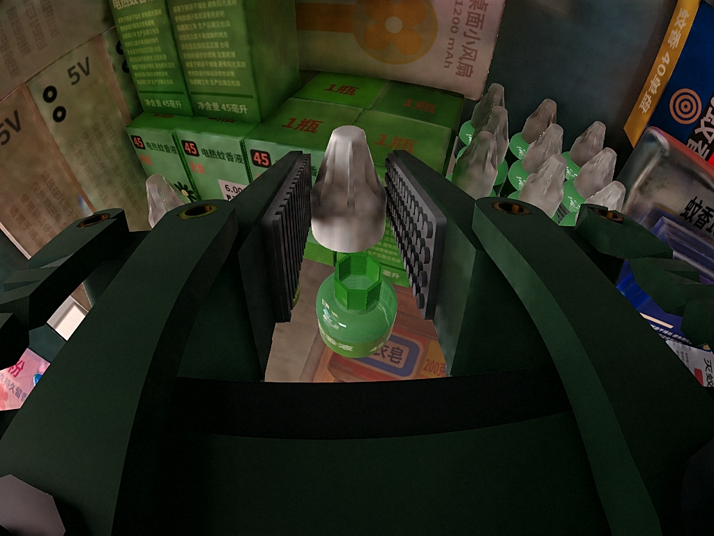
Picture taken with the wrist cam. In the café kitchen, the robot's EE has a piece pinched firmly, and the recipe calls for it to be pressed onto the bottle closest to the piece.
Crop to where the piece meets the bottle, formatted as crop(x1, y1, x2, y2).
crop(220, 70, 450, 300)
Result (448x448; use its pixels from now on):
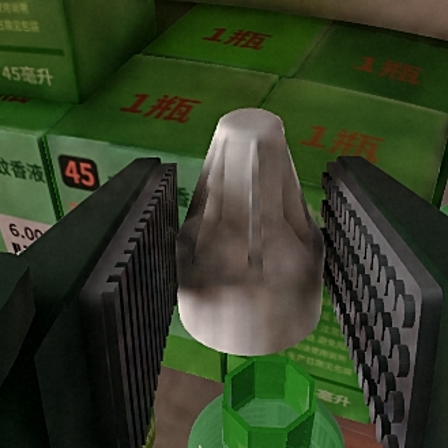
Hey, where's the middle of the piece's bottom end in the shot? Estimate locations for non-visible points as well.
[250, 305]
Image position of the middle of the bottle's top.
[269, 393]
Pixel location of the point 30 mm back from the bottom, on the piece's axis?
[250, 168]
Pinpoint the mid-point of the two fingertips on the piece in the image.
[249, 221]
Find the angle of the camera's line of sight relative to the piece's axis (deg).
48°
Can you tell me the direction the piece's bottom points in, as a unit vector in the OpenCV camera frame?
[-0.02, 0.66, 0.75]
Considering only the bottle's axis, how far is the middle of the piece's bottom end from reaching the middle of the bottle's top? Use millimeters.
25.8 mm
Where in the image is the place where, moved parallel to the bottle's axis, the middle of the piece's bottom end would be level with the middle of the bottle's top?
[249, 383]
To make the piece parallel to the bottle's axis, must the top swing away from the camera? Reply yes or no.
No
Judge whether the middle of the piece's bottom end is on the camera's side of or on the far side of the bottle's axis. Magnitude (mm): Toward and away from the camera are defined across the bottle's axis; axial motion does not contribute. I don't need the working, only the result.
Far side, 2.5 mm
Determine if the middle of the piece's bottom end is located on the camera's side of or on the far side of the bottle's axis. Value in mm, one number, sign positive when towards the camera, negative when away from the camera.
-2.5
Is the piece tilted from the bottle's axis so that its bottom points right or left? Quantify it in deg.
Right, 1°
